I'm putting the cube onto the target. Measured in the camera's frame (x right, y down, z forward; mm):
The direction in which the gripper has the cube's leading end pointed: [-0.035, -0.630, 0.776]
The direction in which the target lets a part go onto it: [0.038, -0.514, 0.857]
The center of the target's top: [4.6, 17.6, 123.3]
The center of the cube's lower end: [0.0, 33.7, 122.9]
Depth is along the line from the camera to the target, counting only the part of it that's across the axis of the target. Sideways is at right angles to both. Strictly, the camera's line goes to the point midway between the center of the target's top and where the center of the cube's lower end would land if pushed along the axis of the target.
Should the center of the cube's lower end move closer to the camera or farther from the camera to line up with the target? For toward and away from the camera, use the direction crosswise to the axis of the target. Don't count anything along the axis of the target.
Closer
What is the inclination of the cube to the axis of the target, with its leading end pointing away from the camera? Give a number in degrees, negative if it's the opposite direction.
-8
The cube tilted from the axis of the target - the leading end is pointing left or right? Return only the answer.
Left
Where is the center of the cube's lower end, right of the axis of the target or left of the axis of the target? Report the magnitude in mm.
4.0 mm left
